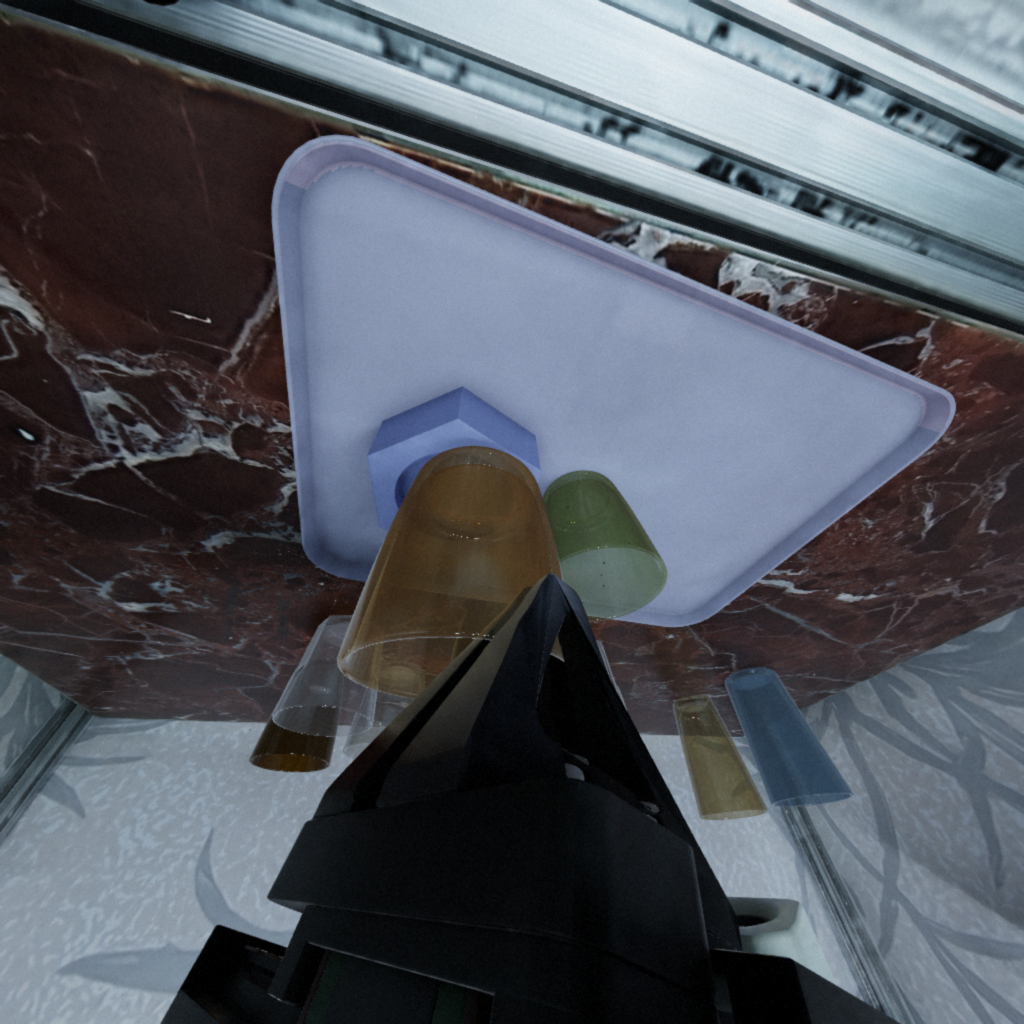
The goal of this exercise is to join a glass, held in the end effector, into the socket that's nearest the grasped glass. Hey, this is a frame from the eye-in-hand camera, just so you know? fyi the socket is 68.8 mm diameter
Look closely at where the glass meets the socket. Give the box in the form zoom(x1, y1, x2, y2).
zoom(220, 280, 650, 710)
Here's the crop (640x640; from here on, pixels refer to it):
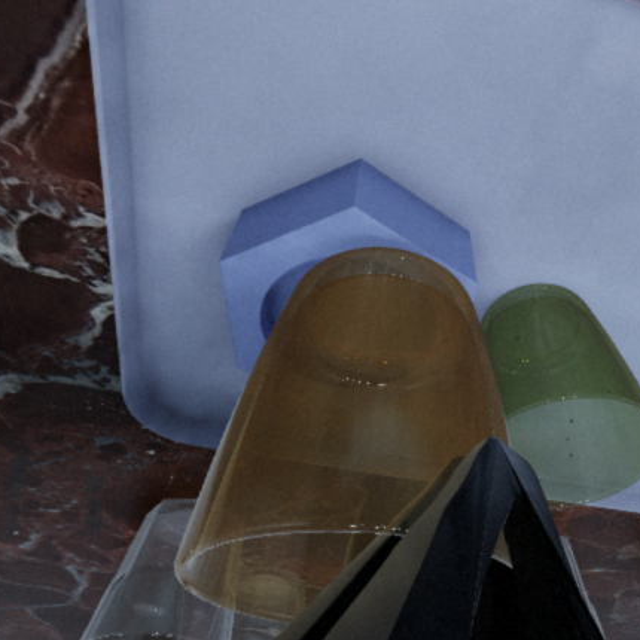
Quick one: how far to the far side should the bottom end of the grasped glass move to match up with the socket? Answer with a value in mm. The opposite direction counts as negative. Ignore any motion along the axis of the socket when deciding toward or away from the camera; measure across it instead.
23.7
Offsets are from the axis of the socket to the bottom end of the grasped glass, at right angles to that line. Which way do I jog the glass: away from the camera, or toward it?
away
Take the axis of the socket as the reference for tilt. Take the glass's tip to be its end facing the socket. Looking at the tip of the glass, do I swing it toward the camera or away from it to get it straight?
Away
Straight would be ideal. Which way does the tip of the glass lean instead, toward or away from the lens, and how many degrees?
Toward the lens, 7°
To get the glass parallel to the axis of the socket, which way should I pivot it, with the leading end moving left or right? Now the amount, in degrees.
left, 1 degree
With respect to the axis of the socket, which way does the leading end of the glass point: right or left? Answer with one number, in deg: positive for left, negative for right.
-1
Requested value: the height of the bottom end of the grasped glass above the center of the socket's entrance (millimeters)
15.0 mm
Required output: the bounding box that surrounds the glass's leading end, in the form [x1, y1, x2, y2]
[298, 244, 469, 362]
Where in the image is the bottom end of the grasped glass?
(384, 310)
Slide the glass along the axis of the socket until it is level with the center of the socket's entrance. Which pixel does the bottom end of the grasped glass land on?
(385, 284)
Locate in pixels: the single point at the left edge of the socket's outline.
(260, 321)
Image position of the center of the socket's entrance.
(349, 329)
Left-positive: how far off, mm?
-12.0 mm
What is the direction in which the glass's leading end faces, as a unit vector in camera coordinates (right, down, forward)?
[0.01, -0.77, 0.64]
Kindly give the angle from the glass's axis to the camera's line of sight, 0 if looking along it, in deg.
47 degrees
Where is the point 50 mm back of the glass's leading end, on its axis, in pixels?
(372, 437)
